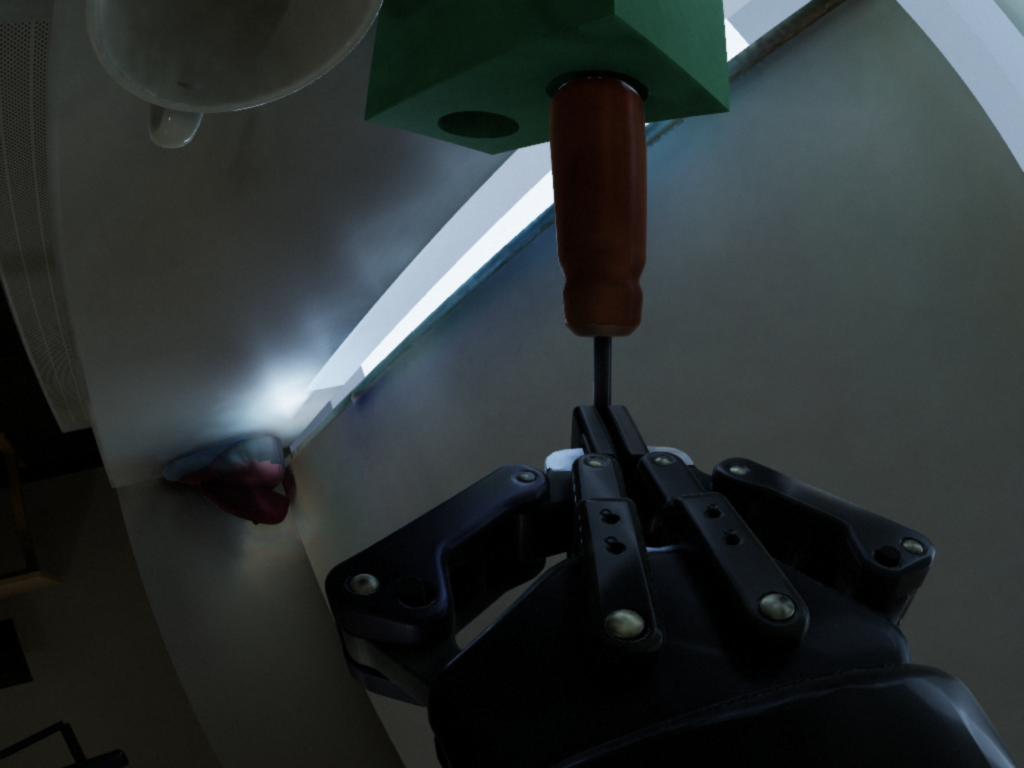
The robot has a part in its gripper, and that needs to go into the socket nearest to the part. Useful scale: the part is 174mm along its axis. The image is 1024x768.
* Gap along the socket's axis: 4 mm
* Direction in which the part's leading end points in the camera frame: [0.00, -1.00, -0.04]
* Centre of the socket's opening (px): (597, 92)
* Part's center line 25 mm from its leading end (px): (598, 158)
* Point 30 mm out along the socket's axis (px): (595, 167)

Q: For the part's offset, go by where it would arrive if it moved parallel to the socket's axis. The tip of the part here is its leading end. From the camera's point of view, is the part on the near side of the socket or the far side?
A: The near side.
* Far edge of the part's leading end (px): (595, 114)

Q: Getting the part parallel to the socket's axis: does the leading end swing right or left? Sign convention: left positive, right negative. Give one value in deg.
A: -4.0

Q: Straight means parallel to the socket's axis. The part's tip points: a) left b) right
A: a
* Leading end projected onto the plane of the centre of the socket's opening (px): (596, 86)

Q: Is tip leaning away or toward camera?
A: away

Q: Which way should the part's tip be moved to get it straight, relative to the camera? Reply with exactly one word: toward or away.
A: toward
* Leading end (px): (595, 95)
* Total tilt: 6.7 degrees
